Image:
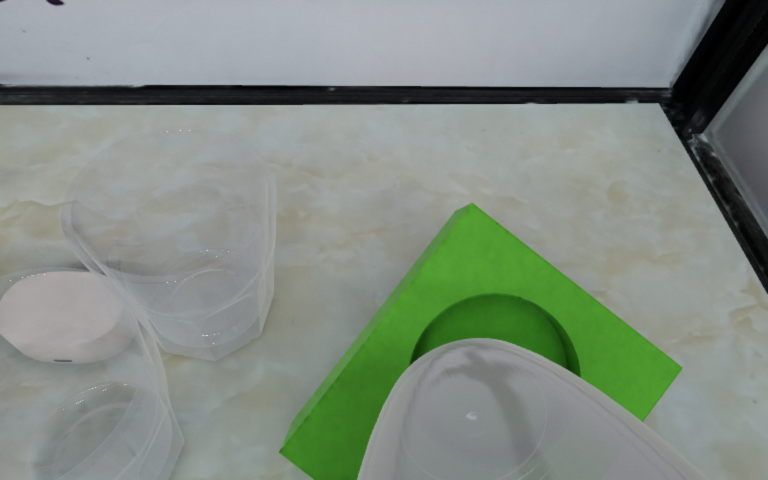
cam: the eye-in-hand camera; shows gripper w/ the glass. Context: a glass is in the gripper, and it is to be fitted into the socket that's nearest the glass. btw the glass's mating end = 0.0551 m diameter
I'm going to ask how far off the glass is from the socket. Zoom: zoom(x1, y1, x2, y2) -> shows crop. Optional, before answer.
zoom(230, 40, 670, 480)
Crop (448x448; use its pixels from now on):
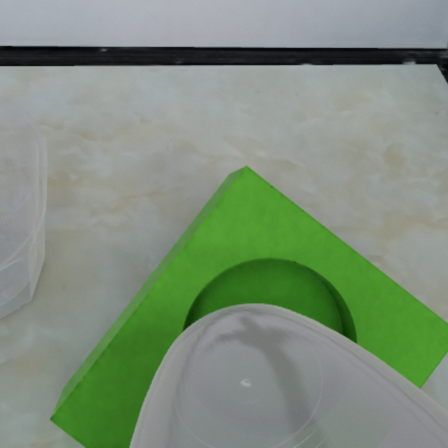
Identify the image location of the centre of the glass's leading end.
[247, 386]
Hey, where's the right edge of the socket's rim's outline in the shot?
[357, 346]
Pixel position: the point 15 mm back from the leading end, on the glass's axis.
[260, 422]
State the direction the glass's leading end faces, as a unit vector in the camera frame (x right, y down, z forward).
[-0.05, -0.26, 0.96]
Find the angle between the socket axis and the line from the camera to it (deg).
18
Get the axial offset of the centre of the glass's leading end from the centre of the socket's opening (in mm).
35.1
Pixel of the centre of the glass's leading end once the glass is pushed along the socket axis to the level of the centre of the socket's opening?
[226, 354]
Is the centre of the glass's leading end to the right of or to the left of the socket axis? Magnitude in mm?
14.1 mm left
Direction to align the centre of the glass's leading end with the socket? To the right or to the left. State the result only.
Right
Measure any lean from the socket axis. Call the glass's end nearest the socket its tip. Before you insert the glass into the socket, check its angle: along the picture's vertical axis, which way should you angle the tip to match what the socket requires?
Down
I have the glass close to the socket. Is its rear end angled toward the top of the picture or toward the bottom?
Bottom
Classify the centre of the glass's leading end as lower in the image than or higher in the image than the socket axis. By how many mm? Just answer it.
2.3 mm lower
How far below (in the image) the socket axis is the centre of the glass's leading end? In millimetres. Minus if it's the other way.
2.3
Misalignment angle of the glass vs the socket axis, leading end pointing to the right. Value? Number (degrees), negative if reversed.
-1
